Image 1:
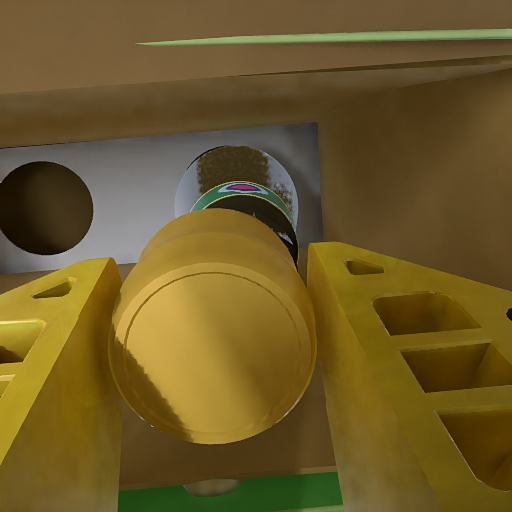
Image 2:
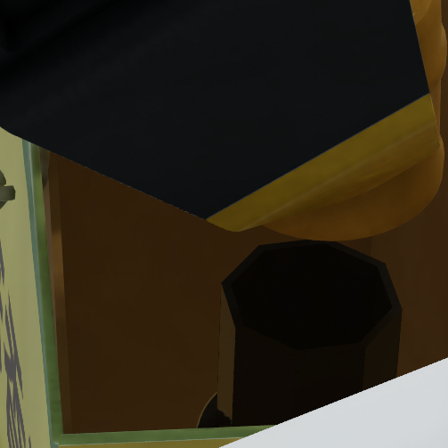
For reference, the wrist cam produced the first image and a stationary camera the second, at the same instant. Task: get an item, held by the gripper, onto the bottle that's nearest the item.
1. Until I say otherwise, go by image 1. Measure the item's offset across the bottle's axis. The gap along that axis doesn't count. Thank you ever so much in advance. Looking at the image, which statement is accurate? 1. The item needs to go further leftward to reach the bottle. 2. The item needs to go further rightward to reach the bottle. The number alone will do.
2
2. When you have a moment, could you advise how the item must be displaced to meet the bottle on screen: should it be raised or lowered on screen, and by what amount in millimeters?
Lowered, 3 mm
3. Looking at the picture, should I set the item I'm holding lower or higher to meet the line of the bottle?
lower
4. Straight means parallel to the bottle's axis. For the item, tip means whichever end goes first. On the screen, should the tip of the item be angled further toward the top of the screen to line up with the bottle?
No
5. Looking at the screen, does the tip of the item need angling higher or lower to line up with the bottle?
Lower
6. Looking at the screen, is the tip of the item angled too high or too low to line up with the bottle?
Too high
